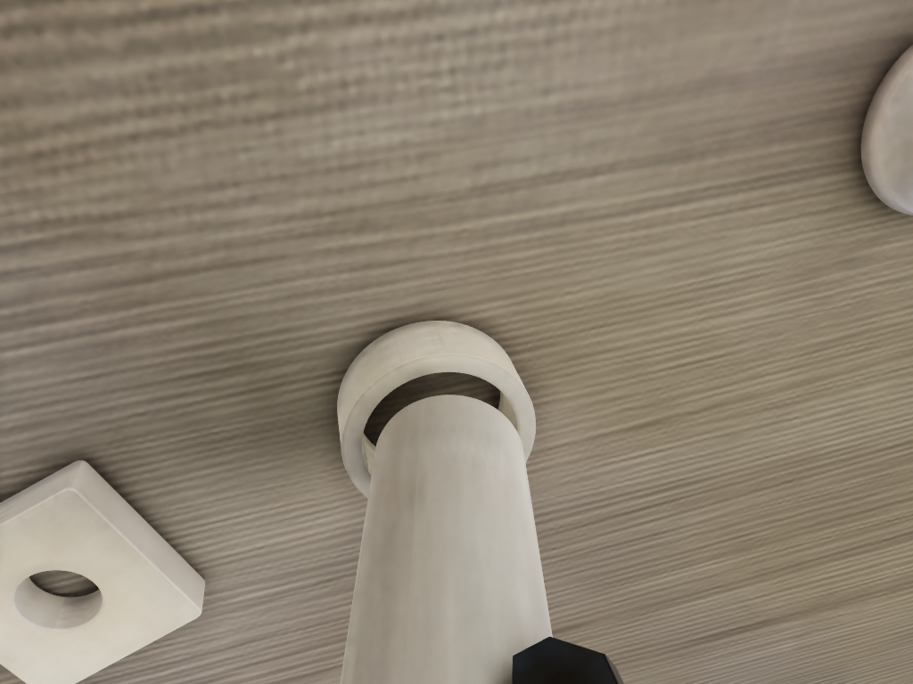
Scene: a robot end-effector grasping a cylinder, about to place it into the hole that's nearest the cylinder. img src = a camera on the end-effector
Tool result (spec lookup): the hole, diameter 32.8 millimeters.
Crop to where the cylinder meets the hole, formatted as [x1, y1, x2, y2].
[300, 234, 750, 684]
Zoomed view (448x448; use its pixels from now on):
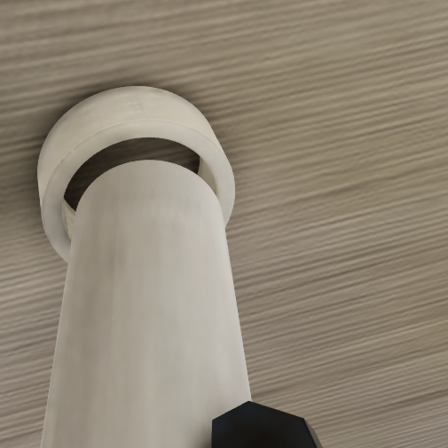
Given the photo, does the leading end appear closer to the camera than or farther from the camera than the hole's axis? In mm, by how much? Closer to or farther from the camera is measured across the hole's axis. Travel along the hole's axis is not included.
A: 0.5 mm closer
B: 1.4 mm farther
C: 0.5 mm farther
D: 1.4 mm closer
D
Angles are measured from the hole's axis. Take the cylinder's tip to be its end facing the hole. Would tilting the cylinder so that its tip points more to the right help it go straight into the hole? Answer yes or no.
no
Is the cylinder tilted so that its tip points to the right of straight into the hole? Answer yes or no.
yes
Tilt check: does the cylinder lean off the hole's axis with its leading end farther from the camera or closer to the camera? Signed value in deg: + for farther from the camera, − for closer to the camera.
5
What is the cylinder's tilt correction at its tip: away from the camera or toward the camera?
The tip needs 5° toward the camera.
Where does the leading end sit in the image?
(149, 221)
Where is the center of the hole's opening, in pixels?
(140, 206)
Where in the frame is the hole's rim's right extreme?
(216, 183)
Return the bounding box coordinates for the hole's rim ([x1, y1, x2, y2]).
[61, 137, 216, 268]
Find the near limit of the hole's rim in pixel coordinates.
(121, 142)
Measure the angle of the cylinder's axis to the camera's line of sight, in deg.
34 deg
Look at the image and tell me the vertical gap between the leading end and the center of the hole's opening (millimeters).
7.4 mm
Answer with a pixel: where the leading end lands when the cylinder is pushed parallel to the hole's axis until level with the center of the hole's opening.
(142, 200)
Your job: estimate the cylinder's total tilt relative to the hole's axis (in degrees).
11 deg
